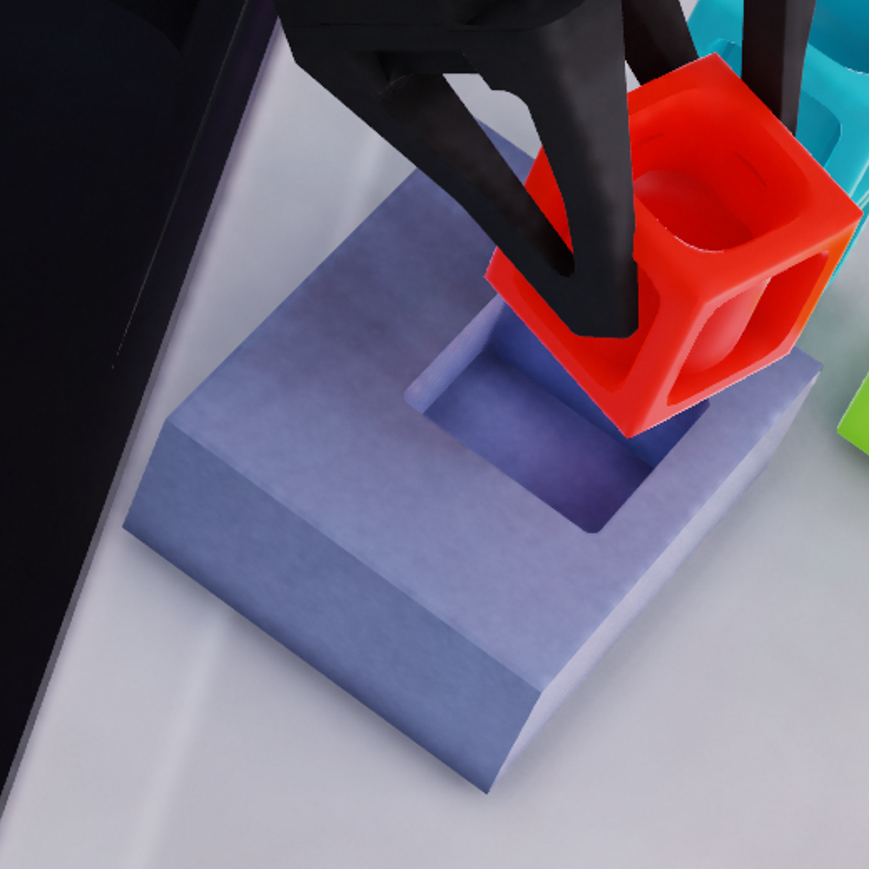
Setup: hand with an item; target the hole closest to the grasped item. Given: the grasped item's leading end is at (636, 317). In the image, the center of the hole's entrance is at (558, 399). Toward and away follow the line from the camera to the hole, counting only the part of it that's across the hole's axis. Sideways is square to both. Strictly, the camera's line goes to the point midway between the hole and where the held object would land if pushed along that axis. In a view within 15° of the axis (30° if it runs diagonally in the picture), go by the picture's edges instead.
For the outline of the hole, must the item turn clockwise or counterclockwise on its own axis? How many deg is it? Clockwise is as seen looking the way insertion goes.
Counterclockwise, 17 degrees

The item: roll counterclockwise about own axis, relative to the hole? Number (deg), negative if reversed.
-17

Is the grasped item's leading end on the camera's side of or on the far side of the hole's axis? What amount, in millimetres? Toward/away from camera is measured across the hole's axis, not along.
Far side, 6.0 mm

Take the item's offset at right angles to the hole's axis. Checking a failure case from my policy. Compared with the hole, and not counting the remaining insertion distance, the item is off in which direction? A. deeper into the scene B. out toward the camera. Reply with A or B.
A

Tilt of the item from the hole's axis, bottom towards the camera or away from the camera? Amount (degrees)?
0 degrees

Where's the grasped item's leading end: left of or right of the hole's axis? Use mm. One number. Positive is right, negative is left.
+6.2

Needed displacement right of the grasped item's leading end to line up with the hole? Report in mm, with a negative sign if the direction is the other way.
-6.2

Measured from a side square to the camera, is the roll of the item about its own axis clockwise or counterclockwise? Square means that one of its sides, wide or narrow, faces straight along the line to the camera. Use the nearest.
Clockwise

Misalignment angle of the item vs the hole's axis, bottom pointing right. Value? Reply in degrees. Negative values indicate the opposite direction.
+1

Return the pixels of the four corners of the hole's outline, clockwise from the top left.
(524, 265), (714, 401), (593, 538), (398, 397)

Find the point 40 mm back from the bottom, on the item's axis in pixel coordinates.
(700, 184)

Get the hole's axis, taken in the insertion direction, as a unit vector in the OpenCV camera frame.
[-0.29, 0.57, 0.77]

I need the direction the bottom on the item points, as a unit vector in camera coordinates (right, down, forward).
[-0.28, 0.57, 0.77]

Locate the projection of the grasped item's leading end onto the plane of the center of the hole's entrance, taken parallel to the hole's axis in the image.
(597, 392)
